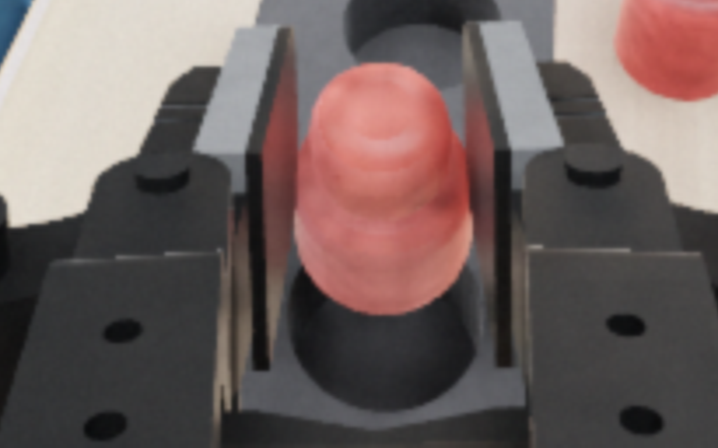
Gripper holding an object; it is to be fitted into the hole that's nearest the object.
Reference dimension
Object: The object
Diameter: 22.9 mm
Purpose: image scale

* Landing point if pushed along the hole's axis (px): [384, 330]
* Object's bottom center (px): [383, 227]
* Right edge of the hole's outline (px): [483, 310]
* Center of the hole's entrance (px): [385, 310]
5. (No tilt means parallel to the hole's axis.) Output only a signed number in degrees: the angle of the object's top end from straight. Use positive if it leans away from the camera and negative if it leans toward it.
-5.2
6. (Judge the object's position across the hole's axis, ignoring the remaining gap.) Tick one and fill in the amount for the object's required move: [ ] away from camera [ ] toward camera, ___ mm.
Away from camera, 3.0 mm
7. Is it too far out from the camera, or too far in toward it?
Too far in toward the camera, 3.0 mm.
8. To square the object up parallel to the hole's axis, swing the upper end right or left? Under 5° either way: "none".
none
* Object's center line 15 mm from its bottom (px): [381, 171]
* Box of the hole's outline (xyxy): [287, 220, 482, 412]
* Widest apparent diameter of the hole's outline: 197 px
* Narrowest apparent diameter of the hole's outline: 190 px
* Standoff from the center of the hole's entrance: 27.4 mm
